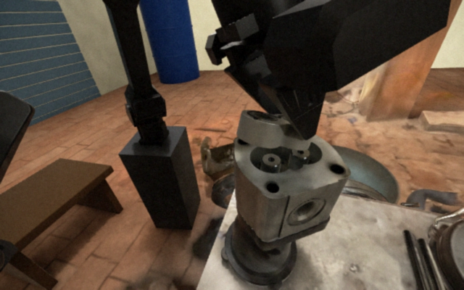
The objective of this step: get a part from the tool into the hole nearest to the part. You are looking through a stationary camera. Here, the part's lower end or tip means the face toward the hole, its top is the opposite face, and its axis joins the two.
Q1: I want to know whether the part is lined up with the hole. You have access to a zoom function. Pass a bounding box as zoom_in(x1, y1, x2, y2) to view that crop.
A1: zoom_in(220, 60, 400, 240)
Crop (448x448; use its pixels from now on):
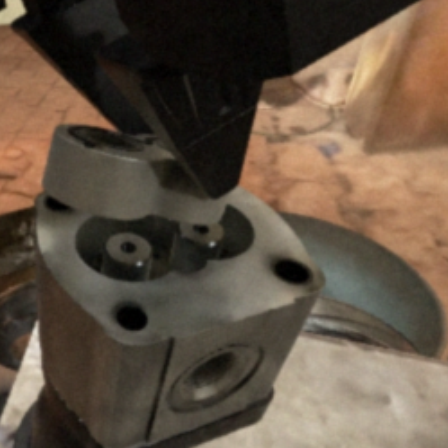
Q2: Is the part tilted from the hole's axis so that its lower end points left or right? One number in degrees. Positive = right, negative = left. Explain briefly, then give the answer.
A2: Lower end at [132, 199]
20 mm back along its center line: [148, 150]
If it were straight, that would be at [138, 155]
The difference has a component of 8.2 px right
At about 2.78 px/mm, that's 8.2 / 2.78 = 2.9 mm
Its top leans asin(2.9 / 20) = 8° that way, so its lower end points left
Answer: -8
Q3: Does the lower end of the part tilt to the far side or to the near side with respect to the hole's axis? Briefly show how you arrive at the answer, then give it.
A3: If it were straight, the part would be seen about 54° from end-on
It's seen about 73° from end-on
Its top leans 73 - 54 = 19° to the far side, so its lower end points to the near side
Answer: near side
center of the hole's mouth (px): [164, 233]
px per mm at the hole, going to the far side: 1.6
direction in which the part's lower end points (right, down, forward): [-0.21, 0.90, 0.37]
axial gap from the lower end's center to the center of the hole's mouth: 16.2 mm
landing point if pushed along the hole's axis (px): [128, 231]
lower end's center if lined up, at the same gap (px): [170, 201]
